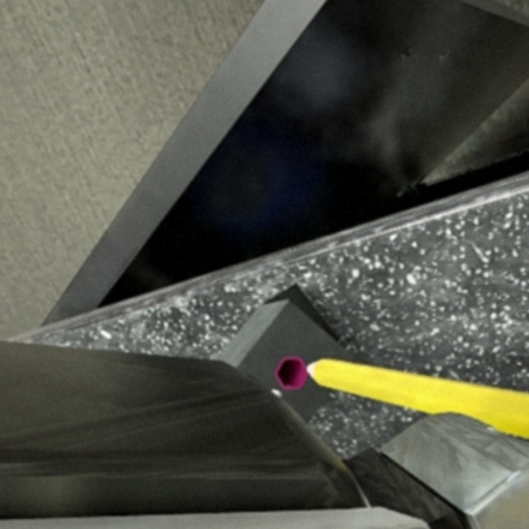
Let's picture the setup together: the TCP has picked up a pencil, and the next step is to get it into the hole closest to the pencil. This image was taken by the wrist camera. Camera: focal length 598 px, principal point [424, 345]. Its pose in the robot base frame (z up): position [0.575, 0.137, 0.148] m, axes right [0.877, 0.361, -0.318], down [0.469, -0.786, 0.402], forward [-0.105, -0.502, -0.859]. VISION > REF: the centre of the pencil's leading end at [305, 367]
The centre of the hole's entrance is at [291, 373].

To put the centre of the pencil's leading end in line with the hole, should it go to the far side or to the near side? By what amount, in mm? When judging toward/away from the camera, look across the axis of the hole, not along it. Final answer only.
Far side, 6.9 mm
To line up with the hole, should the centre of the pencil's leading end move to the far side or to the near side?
Far side
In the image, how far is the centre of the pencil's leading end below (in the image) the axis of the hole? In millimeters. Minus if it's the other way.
-1.8
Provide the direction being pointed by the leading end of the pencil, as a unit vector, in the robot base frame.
[-0.63, -0.57, -0.53]
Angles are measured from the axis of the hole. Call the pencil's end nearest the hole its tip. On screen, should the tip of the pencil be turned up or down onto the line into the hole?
down
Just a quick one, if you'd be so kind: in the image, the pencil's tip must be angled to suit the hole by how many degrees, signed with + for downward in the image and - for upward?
+4°
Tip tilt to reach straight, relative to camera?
2° away from the camera.
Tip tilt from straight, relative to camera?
2° toward the camera.
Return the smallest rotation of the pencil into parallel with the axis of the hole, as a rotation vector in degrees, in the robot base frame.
[-2, -2, 4]
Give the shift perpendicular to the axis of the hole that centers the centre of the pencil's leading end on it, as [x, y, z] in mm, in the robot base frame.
[5.7, -1.7, -4.1]
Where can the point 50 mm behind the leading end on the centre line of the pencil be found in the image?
[408, 389]
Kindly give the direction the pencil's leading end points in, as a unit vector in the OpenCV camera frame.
[-0.58, -0.06, 0.81]
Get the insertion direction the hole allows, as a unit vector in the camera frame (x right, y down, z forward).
[-0.56, 0.02, 0.83]
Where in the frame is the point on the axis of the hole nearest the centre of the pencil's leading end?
[328, 375]
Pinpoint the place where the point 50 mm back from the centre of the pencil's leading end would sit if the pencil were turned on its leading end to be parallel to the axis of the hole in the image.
[401, 371]
